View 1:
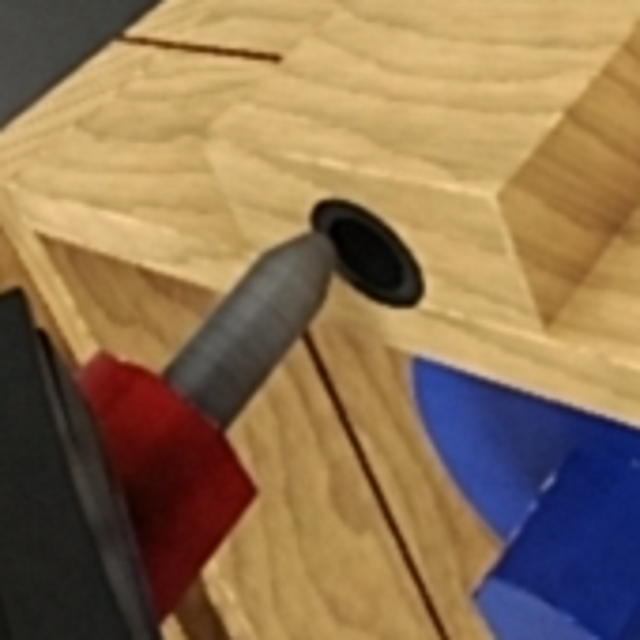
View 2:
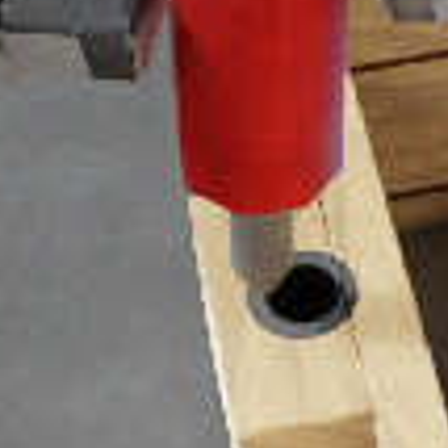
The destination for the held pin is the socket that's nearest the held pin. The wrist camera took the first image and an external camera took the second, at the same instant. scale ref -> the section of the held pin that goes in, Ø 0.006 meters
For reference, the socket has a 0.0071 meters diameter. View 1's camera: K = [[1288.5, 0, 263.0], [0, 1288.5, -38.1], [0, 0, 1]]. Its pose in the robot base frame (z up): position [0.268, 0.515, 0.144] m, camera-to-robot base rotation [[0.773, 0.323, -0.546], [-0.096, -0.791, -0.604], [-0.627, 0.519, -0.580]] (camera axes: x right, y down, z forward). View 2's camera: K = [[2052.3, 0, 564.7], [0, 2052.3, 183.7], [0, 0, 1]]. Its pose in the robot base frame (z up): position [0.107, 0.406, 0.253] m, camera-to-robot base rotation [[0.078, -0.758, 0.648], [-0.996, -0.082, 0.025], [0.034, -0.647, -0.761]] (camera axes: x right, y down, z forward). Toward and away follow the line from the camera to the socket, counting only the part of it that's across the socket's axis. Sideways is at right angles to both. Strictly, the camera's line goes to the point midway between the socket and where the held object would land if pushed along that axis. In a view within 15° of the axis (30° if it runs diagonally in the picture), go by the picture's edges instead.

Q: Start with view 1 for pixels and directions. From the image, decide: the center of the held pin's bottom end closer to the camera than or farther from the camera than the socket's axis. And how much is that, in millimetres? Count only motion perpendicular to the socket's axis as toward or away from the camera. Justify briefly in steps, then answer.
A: View 1: leading end at (322, 242), socket at (365, 254)
View 2: leading end at (262, 284), socket at (302, 293)
Let g be the gap along the axis, d the offset away from view 1's camera, and s the offset to the right in view 1
s ≈ -3.0 mm
In view 1 it looks 1.6 mm out along the axis: 0.87 g + 0.5 d + 0.01 s = 1.6
In view 2 it looks 1.4 mm out along the axis: 0.61 g - 0.53 d + 0.59 s = 1.4
Solving: g = 3.2 mm, d = -2.3 mm
Final answer: closer, 2.3 mm
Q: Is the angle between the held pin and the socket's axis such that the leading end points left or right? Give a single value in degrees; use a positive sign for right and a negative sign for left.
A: -3
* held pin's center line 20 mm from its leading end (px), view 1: (152, 452)
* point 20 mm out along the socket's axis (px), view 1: (196, 443)
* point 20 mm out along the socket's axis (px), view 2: (288, 159)
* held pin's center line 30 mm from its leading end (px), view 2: (258, 61)
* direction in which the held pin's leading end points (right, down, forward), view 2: [-0.10, 0.67, 0.74]
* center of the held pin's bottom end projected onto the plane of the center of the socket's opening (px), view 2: (265, 303)
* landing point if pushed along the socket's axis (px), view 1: (347, 216)
